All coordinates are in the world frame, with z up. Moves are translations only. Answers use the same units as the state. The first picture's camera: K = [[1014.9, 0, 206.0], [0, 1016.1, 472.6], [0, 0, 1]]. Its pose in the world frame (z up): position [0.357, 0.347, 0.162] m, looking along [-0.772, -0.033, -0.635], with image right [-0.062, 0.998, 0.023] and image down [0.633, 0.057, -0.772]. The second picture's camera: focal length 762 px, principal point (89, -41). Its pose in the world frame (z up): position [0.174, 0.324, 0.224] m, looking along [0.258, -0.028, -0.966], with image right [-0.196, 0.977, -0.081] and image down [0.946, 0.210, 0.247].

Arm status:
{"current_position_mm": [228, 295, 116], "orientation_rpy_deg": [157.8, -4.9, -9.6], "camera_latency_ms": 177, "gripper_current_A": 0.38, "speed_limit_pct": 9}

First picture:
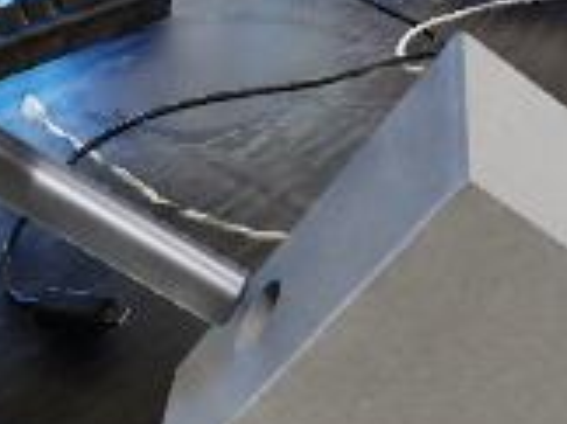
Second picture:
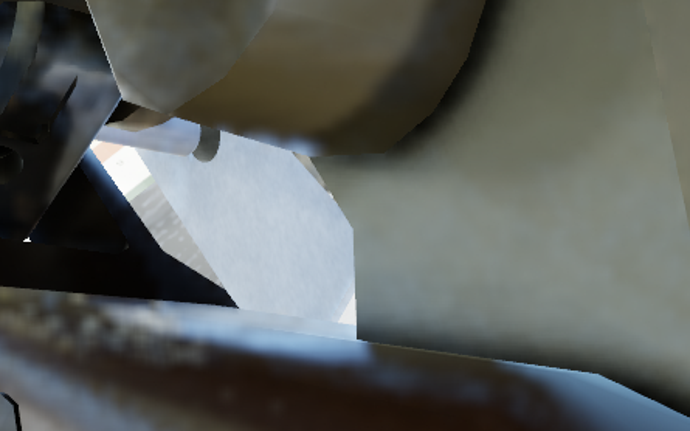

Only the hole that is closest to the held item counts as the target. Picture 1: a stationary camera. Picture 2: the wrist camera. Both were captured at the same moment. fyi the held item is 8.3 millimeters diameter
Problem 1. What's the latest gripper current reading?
0.38 A
